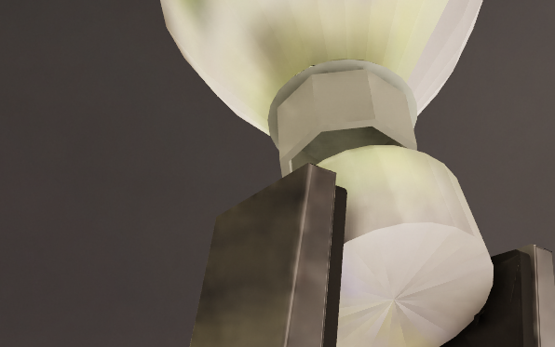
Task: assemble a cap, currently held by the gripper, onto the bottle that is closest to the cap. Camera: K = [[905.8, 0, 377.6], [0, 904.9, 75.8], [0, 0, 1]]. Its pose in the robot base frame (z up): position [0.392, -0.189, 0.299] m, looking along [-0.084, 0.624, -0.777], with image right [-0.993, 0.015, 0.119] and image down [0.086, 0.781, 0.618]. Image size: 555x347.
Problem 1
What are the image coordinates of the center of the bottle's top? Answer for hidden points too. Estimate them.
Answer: [349, 173]
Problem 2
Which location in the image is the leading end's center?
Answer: [363, 213]
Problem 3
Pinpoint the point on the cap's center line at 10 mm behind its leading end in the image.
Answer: [381, 264]
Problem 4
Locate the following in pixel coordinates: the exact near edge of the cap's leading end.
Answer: [353, 142]
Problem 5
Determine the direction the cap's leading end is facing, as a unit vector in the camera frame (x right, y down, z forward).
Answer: [-0.25, -0.57, 0.78]
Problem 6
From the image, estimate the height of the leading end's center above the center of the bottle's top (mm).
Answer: 14.1
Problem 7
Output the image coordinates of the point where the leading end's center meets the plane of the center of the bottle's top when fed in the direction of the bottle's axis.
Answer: [354, 148]
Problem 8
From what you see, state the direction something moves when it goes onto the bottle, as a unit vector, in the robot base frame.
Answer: [0.00, 0.00, -1.00]
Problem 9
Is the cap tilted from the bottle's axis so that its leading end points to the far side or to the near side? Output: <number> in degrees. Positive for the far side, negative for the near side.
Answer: 1
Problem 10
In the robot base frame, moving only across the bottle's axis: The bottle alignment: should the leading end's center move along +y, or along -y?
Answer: +y
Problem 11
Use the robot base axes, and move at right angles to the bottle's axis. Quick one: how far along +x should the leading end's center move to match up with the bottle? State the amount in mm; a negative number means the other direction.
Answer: 0.9
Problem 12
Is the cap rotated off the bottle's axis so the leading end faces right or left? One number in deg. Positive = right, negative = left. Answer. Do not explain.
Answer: -8
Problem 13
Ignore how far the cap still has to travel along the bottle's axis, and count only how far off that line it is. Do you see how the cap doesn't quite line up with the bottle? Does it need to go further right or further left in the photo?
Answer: It needs to go further left.
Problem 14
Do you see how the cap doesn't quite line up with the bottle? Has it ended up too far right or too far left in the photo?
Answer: It's ended up too far right.
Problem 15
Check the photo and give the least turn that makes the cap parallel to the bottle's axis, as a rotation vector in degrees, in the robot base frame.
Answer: [-2, 8, 0]
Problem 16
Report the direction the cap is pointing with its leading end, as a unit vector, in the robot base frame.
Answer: [0.14, 0.03, -0.99]
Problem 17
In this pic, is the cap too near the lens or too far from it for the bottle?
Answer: Too near
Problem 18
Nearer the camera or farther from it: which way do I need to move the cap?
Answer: Farther from it.
